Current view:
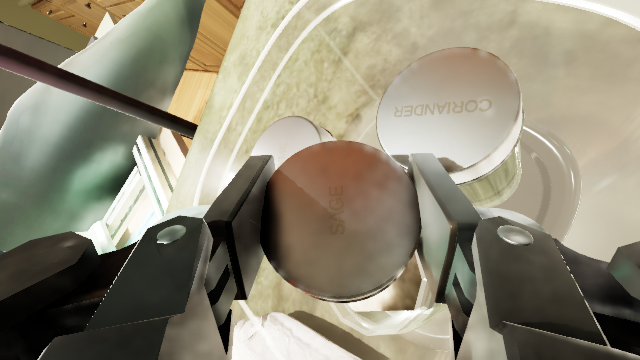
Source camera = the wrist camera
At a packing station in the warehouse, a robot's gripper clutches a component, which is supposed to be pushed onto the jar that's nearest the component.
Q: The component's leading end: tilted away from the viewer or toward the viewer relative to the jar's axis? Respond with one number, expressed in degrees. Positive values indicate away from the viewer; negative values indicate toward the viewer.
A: 26

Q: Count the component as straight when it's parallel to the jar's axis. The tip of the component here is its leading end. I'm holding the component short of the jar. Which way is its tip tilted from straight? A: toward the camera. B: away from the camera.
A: B

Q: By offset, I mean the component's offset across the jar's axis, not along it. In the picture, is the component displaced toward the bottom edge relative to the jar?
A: No

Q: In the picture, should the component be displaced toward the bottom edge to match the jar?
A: Yes

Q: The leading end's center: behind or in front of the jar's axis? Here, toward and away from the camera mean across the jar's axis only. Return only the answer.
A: Behind

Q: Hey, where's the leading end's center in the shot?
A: [339, 224]

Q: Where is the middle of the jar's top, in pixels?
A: [367, 273]

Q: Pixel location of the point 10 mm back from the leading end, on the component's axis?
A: [337, 214]

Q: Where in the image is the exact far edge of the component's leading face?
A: [270, 214]

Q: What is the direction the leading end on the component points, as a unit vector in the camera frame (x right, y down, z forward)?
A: [0.13, 0.40, 0.91]

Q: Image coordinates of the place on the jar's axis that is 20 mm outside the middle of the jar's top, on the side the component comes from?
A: [337, 275]

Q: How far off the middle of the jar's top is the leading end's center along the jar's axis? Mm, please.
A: 15.5 mm

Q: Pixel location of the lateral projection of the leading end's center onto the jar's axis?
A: [345, 275]

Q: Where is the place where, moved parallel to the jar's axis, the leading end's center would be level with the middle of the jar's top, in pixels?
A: [362, 228]
